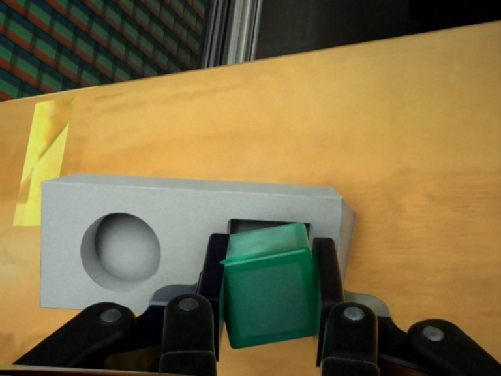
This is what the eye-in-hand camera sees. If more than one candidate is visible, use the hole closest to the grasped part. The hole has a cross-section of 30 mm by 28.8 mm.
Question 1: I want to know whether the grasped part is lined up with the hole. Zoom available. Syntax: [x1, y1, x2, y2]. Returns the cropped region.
[220, 150, 410, 340]
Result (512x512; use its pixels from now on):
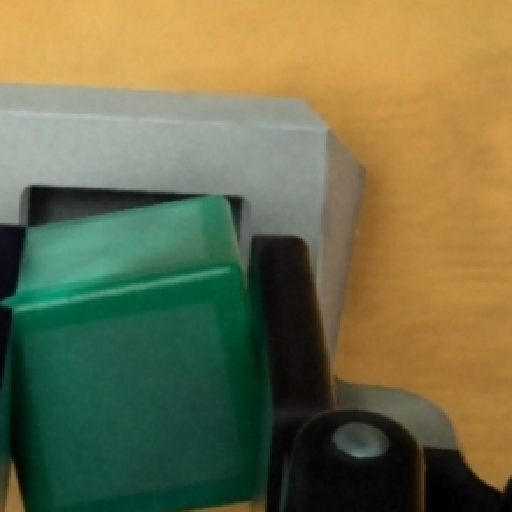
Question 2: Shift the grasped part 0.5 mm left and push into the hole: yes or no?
No. Swing the grasped part's tail end 6° toward the top of the picture, pivoting on its leading end. Turn it 14° clockwise, as seen from its tail end. Then make that move, and slide it straight in.
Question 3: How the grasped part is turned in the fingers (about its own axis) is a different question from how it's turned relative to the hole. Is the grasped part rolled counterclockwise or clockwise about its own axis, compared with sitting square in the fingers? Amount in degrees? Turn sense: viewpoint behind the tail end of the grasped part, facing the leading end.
Counterclockwise, 14°
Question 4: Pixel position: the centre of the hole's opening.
x=130, y=299
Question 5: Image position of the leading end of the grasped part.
x=133, y=314
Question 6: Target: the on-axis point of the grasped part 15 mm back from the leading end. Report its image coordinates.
x=133, y=357
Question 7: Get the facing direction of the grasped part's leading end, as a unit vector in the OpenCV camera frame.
[0.03, -0.21, 0.98]
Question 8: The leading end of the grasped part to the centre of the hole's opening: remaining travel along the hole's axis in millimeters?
Can't tell exactly from nearly end-on: roughly 3 to 25 mm. A side view would settle it.
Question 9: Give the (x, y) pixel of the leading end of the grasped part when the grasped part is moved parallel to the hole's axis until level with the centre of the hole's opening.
x=134, y=299
